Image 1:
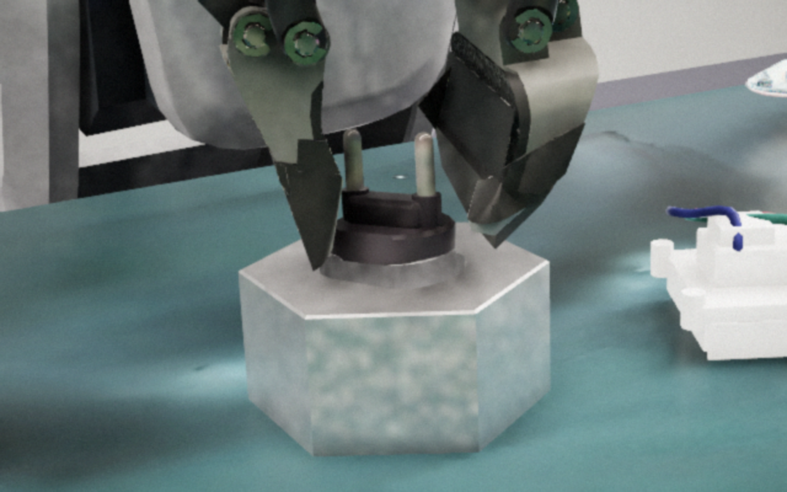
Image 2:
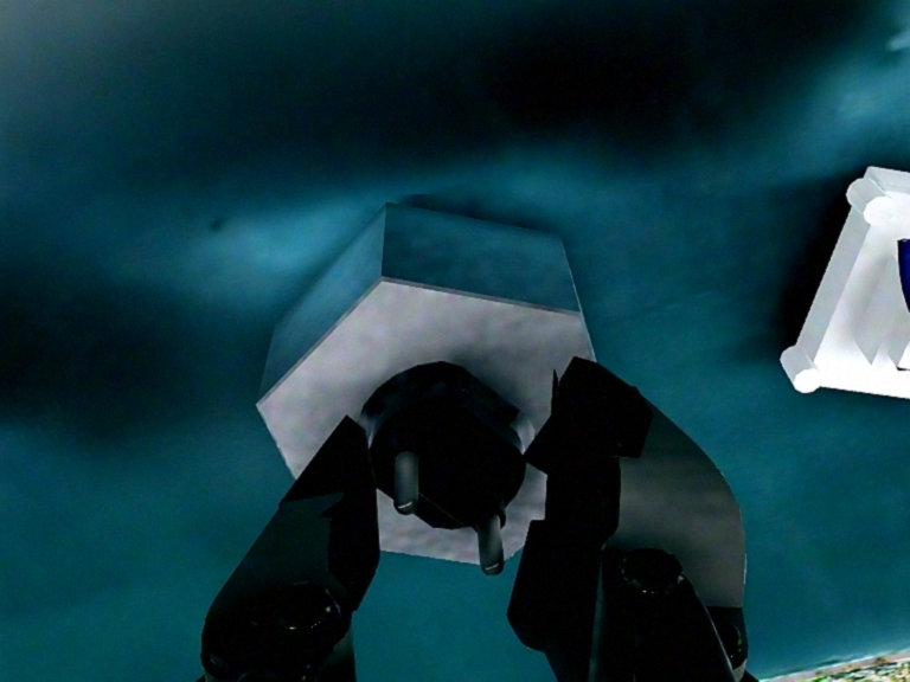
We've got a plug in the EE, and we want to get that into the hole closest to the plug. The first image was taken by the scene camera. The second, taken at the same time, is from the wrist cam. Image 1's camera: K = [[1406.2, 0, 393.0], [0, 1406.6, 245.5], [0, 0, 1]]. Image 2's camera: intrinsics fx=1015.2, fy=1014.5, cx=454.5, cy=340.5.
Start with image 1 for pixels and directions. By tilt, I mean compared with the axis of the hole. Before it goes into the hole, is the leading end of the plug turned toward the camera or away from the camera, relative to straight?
toward
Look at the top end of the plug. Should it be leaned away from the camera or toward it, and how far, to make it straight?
Toward the camera, 4 degrees
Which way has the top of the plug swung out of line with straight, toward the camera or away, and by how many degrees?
Away from the camera, 4°
